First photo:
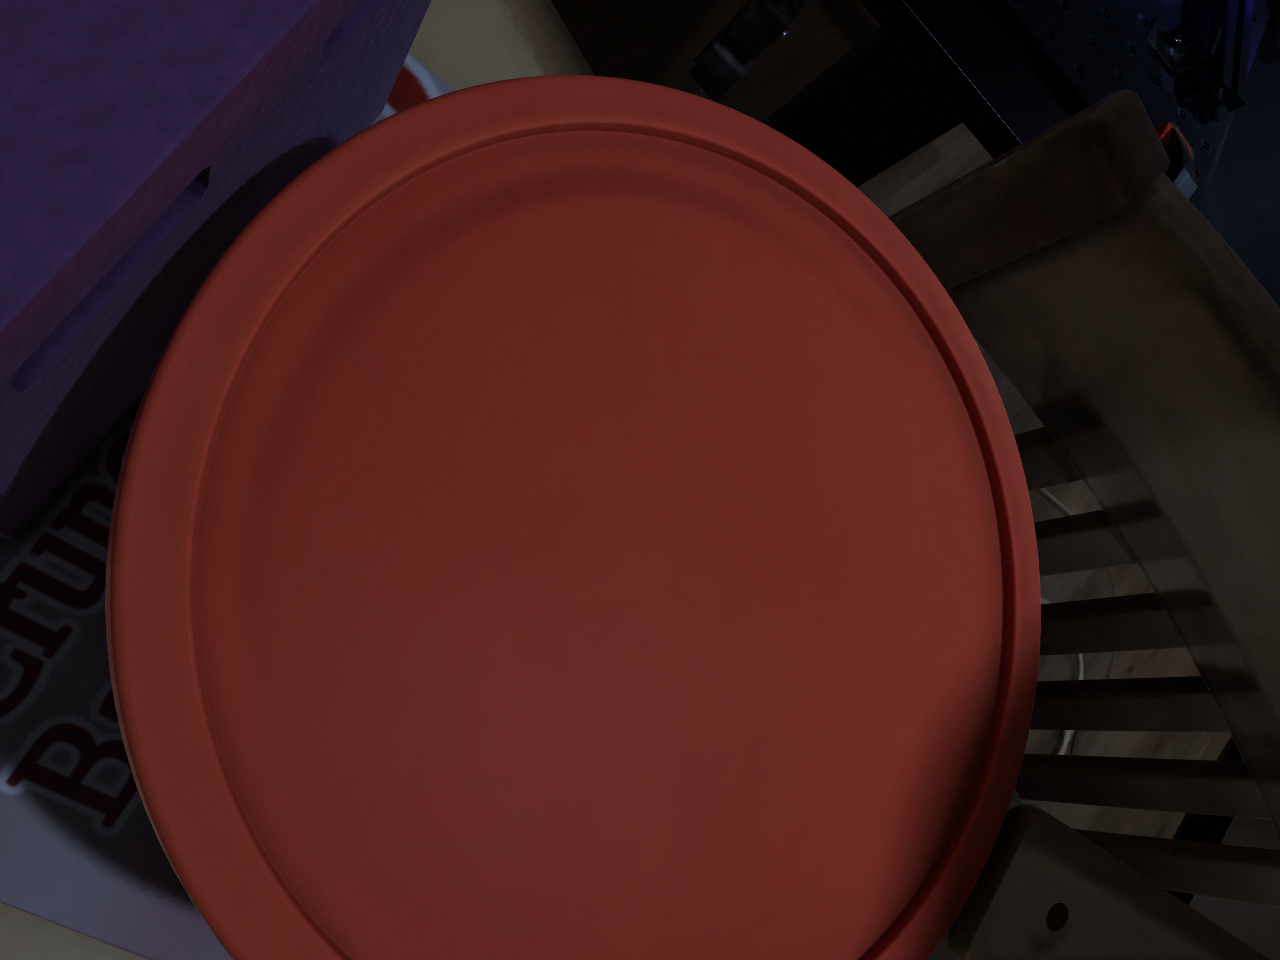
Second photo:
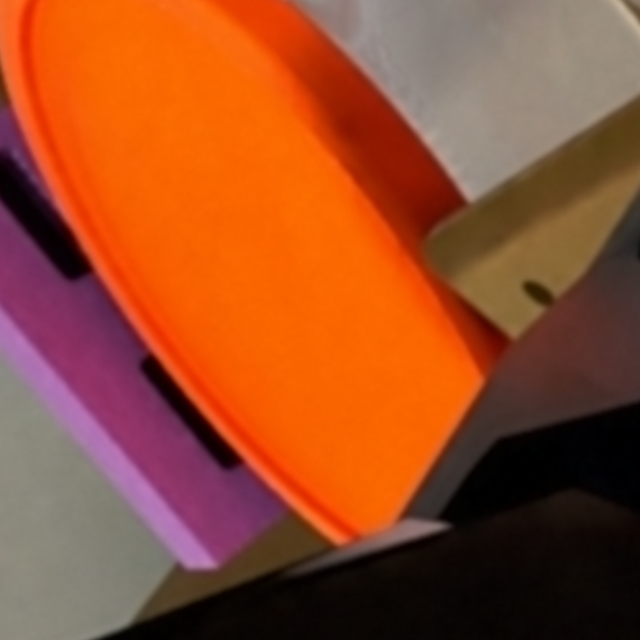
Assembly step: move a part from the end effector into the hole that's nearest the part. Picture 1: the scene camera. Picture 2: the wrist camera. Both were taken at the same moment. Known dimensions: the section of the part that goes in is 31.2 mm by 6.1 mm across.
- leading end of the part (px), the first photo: (988,877)
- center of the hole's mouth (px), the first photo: (117,276)
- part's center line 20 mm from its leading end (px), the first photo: (1056,915)
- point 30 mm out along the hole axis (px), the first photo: (334,425)
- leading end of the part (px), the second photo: (501,305)
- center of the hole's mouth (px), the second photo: (198,408)
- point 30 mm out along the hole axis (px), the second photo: (234,395)
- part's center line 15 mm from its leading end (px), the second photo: (541,285)
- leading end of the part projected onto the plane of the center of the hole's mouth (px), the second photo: (199,409)
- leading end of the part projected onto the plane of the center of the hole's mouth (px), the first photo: (115,278)
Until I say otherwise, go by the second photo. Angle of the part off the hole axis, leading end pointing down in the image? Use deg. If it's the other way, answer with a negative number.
2
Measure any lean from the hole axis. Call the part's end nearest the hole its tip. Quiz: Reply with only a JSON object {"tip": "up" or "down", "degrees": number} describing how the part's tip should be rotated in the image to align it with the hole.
{"tip": "up", "degrees": 2}
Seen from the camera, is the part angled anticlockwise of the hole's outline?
Yes
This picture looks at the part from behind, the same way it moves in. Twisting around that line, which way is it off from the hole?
Counterclockwise.
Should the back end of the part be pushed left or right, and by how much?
Right, 3°
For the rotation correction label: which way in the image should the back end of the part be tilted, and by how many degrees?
Right, 3°
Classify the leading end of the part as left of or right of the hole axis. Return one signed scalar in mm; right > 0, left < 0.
0.2
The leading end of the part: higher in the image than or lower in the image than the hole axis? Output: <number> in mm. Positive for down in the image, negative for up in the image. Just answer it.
0.3
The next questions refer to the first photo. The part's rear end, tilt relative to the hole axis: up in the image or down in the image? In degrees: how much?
4° up
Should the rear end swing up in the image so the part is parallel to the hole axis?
no
